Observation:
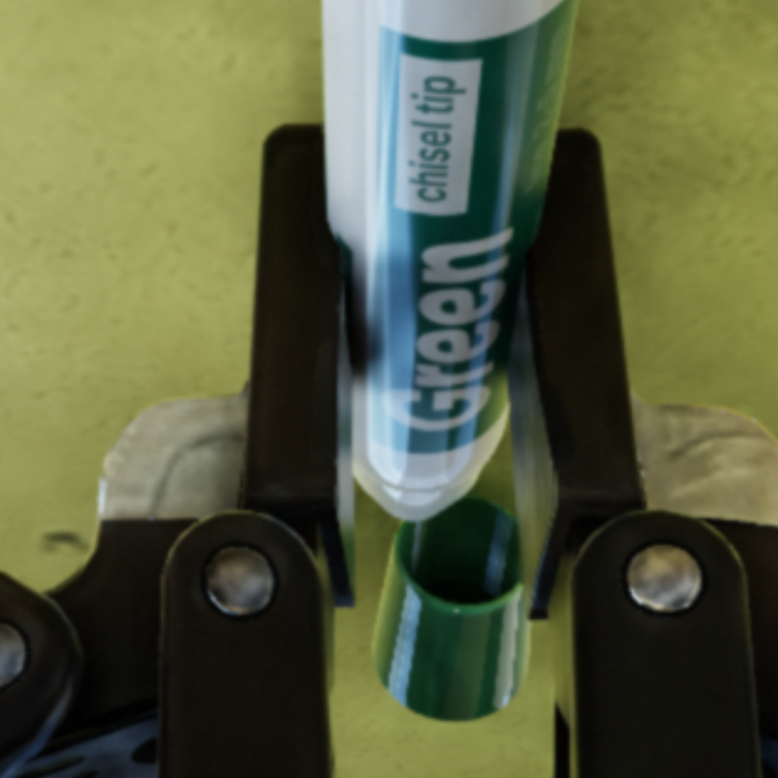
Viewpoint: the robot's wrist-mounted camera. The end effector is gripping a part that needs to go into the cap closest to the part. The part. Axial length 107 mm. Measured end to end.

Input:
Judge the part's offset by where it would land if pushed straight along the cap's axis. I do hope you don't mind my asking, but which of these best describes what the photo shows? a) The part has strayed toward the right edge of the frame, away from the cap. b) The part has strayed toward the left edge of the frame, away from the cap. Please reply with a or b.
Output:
b
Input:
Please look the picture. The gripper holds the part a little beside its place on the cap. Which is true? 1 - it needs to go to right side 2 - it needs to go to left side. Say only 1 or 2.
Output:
1
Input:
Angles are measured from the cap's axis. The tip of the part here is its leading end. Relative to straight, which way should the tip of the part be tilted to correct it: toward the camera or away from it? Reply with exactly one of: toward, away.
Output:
toward
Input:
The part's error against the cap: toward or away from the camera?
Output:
Away
